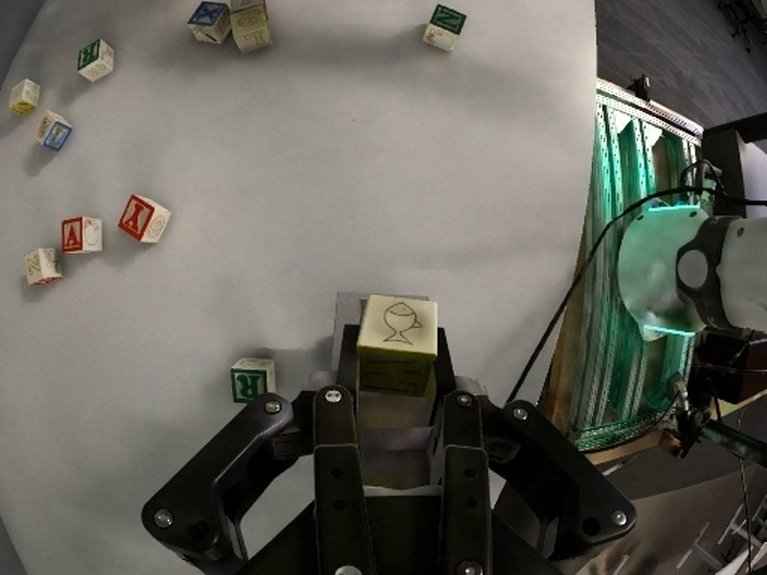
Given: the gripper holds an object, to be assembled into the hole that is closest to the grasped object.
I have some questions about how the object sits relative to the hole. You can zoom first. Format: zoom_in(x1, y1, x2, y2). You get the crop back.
zoom_in(320, 240, 520, 440)
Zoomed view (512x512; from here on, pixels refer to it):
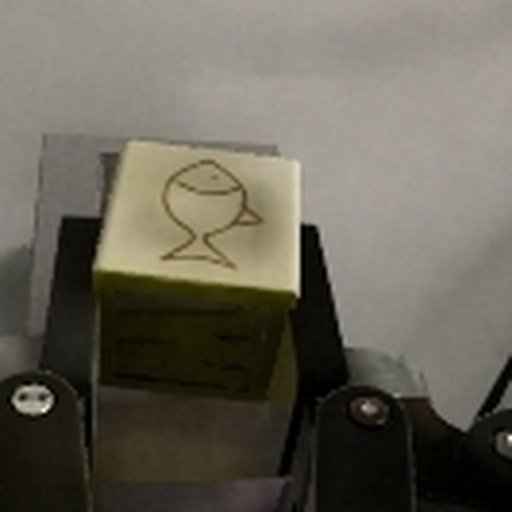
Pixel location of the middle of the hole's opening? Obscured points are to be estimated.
(182, 340)
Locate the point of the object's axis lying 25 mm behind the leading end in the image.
(203, 230)
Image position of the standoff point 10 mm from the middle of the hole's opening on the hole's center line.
(188, 302)
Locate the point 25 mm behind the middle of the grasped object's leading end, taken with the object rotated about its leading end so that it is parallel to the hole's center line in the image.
(205, 216)
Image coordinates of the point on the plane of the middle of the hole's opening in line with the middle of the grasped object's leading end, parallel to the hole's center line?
(180, 373)
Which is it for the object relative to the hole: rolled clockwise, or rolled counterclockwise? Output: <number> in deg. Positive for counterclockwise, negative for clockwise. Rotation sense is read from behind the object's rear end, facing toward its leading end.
-9
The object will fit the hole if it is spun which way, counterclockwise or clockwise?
counterclockwise
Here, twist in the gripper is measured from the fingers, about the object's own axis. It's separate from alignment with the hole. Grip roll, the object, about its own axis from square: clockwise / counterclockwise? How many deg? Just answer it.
clockwise, 6 degrees
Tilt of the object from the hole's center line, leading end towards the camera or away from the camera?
away
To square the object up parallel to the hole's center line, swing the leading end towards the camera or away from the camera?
towards
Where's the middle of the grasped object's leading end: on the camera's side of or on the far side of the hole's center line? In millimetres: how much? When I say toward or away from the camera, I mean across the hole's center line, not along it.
camera's side, 8.8 mm
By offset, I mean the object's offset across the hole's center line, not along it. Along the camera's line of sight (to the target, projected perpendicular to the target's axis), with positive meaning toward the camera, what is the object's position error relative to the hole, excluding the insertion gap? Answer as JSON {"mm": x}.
{"mm": 8.8}
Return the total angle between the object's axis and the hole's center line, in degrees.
8 degrees
